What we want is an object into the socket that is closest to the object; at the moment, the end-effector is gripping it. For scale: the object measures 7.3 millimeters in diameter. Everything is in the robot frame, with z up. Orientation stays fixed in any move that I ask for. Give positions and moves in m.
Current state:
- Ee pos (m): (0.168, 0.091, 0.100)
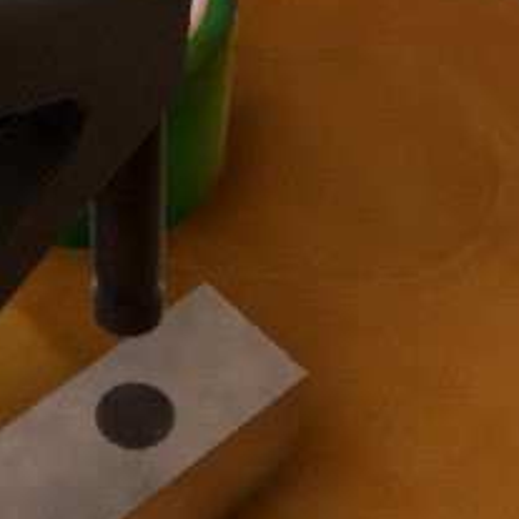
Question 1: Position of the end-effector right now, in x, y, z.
(0.168, 0.091, 0.100)
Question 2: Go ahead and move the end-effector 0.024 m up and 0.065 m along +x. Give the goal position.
(0.233, 0.091, 0.124)
